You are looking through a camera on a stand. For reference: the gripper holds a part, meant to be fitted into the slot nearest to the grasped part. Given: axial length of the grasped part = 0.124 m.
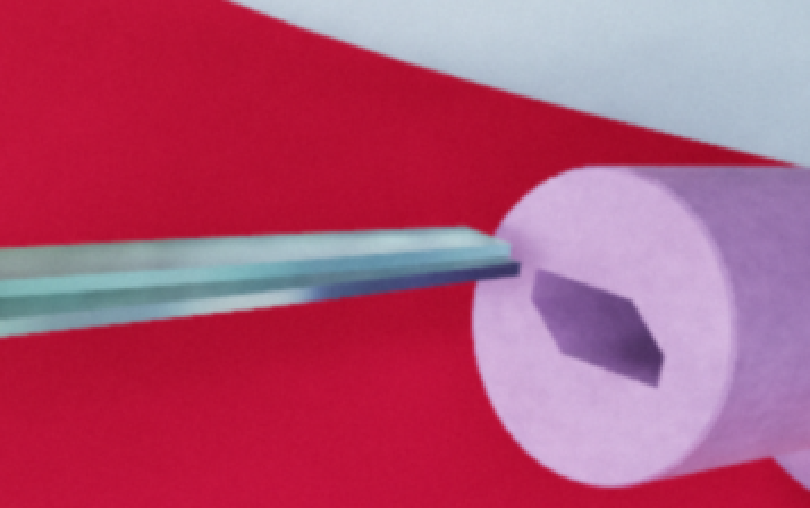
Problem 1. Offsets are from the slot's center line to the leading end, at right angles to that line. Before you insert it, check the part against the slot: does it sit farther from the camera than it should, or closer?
Farther
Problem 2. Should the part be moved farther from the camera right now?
No
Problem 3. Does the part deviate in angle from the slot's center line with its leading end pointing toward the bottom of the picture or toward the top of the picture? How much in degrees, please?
up, 1.2 degrees
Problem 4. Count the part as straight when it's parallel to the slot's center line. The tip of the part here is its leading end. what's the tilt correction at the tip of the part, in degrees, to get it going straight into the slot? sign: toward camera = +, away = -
-8.3°
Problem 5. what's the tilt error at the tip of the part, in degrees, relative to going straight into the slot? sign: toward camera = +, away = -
+8.3°
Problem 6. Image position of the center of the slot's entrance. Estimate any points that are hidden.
[596, 326]
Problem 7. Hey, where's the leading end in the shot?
[494, 250]
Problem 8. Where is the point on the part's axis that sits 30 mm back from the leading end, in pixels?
[139, 278]
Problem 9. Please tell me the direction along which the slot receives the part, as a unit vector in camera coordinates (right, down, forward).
[0.58, -0.02, 0.81]
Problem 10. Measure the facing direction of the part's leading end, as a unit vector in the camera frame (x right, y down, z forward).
[0.69, -0.05, 0.72]
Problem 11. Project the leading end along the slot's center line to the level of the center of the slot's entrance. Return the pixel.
[531, 248]
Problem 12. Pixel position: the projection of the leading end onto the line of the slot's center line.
[559, 330]
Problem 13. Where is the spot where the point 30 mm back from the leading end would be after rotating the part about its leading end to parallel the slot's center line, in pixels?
[184, 264]
